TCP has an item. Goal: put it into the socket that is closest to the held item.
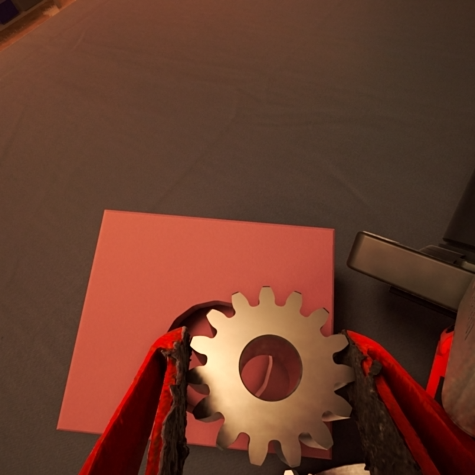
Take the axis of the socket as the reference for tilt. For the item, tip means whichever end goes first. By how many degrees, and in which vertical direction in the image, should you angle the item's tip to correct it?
12° up
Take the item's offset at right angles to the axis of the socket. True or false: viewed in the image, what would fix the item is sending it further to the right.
False
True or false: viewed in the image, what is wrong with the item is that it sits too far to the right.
True
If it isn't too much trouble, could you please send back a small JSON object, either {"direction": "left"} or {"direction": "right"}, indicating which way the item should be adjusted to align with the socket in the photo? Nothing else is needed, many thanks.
{"direction": "left"}
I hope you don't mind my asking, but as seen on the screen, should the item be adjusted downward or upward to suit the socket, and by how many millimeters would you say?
Upward, 6 mm
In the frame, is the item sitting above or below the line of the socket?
Below
